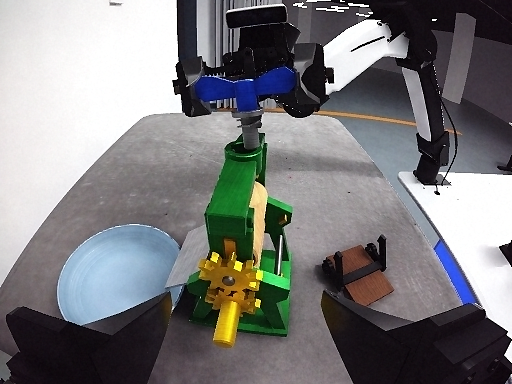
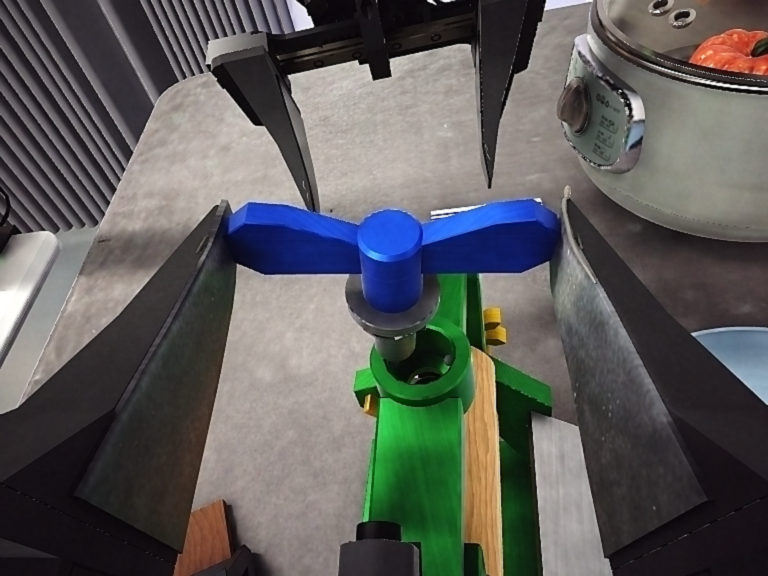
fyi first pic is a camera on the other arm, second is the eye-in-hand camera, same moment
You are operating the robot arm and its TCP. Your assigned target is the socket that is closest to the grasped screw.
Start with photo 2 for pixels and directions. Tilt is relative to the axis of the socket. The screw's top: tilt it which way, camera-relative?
Away from the camera.
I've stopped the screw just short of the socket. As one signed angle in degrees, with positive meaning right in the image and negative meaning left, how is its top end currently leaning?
6.5°
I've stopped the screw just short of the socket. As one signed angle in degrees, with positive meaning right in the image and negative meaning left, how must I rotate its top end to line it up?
-6.5°
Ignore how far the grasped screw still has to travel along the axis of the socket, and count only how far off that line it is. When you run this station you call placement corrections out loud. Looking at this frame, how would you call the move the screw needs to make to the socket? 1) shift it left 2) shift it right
2
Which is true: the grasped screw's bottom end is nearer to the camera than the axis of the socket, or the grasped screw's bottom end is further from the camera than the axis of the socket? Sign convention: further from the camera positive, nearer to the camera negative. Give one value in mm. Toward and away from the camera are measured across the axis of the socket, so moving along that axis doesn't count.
4
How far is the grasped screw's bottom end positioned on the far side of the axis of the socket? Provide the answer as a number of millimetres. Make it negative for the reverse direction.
4
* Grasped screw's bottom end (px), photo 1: (252, 148)
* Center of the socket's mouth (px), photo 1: (243, 147)
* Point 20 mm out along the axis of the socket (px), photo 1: (243, 123)
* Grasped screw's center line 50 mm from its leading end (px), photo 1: (244, 83)
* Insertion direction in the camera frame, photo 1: [-0.03, 0.81, 0.59]
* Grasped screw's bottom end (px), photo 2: (395, 345)
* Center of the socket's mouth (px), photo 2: (419, 353)
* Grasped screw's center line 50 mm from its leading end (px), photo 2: (390, 238)
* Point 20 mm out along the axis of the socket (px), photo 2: (409, 311)
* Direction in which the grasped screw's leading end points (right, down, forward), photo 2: [0.04, 0.56, 0.83]
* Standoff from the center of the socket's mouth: 1 mm
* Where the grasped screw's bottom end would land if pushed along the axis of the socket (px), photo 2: (395, 348)
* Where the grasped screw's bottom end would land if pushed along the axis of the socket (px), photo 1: (252, 149)
